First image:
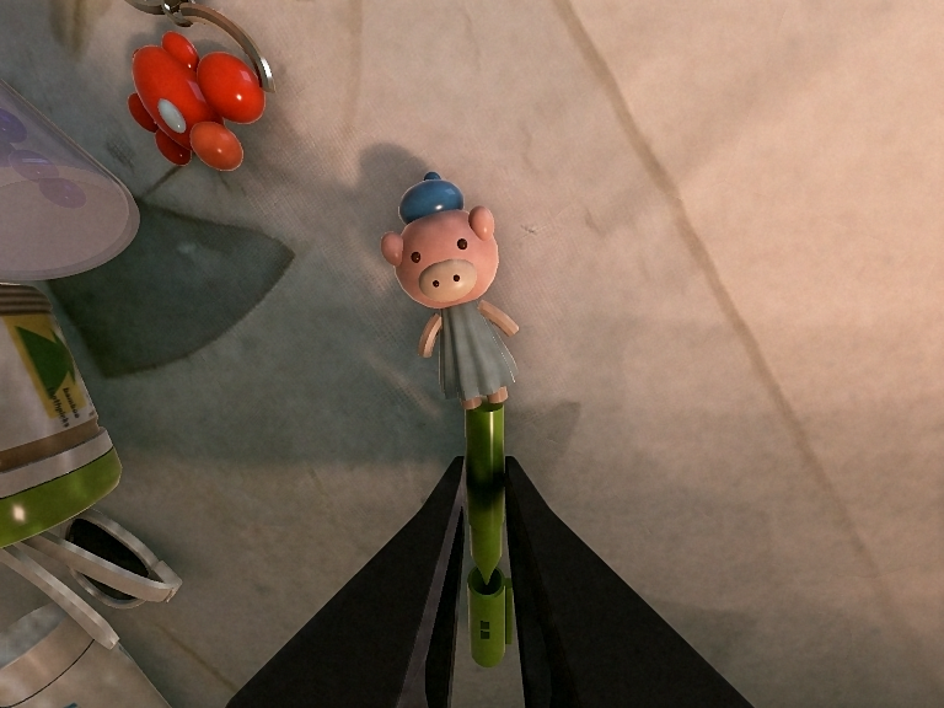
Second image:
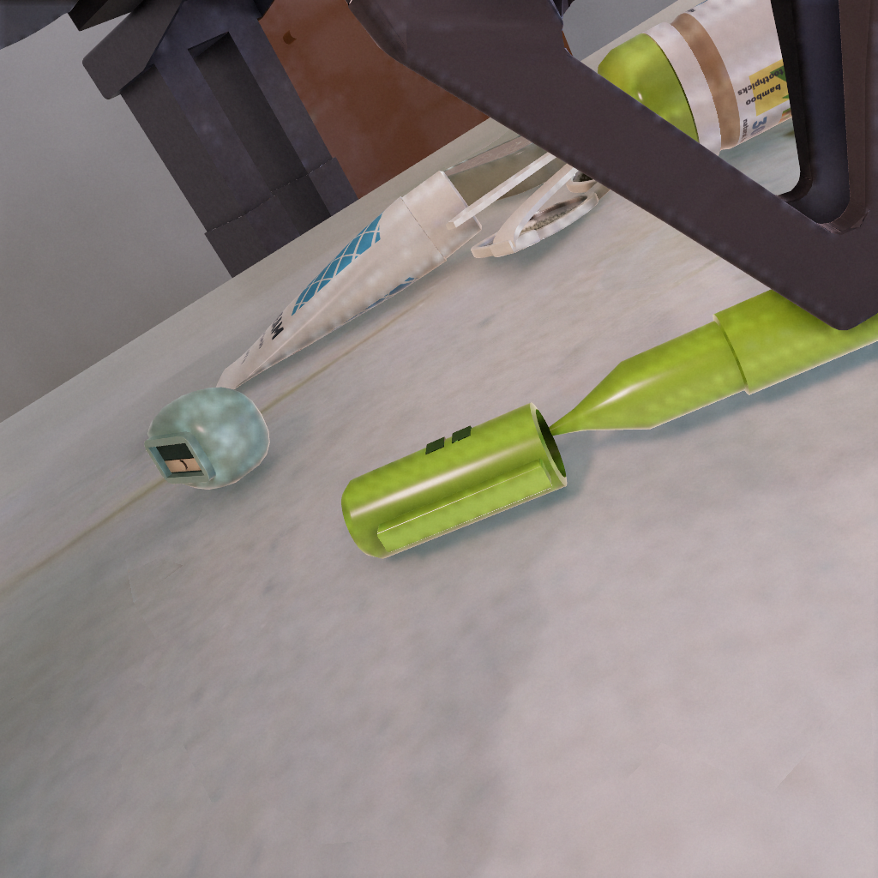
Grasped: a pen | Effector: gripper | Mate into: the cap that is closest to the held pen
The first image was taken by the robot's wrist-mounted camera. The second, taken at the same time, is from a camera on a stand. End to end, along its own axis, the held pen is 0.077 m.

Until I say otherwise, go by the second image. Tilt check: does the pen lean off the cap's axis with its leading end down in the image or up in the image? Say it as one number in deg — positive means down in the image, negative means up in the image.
0.4
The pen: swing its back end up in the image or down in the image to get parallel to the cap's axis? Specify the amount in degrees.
down, 0.4°
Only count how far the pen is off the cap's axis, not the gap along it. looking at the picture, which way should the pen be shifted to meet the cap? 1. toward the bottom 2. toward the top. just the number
1
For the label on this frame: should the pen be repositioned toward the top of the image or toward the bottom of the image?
Bottom
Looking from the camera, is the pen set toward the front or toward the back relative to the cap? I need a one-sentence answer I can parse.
It is set toward the front.
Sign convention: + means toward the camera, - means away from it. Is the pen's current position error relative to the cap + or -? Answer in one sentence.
The error is +.
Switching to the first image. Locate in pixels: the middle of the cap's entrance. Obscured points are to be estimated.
(486, 579)
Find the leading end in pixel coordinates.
(486, 582)
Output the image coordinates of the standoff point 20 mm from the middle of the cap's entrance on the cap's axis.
(485, 538)
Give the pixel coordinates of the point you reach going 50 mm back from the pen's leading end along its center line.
(485, 471)
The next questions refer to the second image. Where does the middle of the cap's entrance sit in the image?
(550, 443)
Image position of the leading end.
(550, 431)
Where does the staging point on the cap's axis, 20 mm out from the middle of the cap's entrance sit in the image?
(663, 396)
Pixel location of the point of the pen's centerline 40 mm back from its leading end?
(787, 330)
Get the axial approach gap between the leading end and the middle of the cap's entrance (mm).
0.9 mm
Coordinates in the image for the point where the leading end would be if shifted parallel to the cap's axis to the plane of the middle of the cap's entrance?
(545, 433)
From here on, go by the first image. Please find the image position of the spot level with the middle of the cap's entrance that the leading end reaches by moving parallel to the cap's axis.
(486, 584)
